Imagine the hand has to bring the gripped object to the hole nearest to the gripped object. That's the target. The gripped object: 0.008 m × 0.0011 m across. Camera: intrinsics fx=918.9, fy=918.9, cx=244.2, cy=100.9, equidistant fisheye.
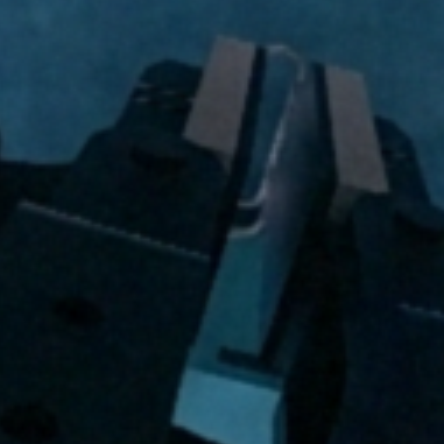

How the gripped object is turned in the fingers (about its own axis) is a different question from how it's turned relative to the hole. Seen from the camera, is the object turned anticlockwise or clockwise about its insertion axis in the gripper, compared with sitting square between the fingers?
Anticlockwise
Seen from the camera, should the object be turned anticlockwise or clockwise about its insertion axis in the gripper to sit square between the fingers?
Clockwise
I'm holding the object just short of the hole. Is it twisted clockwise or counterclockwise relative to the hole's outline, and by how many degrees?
Counterclockwise, 14 degrees.
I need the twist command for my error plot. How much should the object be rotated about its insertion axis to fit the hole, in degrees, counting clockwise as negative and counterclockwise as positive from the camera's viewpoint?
-14°
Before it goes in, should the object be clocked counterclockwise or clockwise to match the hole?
clockwise
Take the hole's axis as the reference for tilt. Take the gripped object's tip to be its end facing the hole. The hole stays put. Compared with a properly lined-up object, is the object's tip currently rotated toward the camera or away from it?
The tip is rotated 4° toward the camera.
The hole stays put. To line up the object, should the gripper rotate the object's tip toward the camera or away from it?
Rotate the tip 4° away from the camera.
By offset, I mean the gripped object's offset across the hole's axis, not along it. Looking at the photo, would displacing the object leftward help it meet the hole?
No
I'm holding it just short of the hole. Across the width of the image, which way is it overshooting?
To the left.
